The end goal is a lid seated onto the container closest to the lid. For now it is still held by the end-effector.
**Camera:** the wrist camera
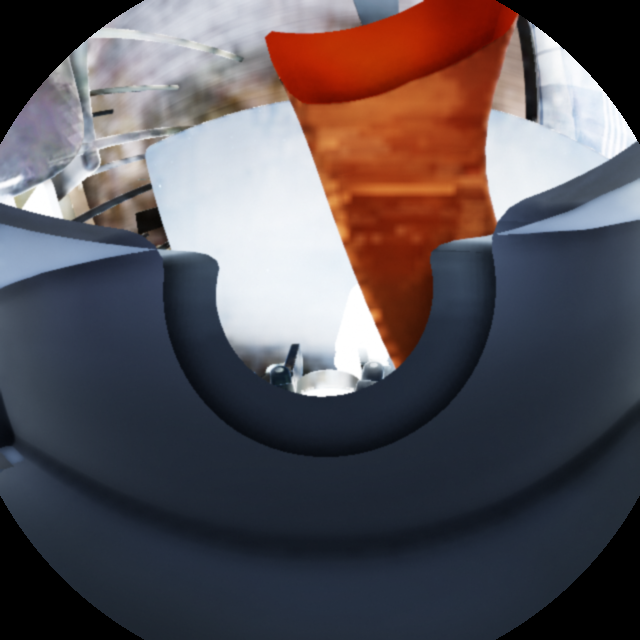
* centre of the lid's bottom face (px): [328, 387]
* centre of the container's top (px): [359, 364]
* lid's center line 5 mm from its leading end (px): [328, 393]
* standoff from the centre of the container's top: 25.7 mm
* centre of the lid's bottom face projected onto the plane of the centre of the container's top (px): [336, 359]
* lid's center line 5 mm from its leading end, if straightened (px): [327, 393]
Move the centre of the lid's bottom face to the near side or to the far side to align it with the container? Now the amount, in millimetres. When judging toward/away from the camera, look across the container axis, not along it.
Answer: far side, 0.2 mm
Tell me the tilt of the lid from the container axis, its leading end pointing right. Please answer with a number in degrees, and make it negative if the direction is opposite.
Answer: -14
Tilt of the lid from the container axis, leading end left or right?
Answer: left
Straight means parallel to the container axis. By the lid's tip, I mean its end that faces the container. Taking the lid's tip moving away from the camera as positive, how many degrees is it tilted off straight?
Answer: -4°
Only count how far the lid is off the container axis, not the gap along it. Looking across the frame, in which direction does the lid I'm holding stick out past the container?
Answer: To the left.
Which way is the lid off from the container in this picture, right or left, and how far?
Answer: Left, 17.3 mm
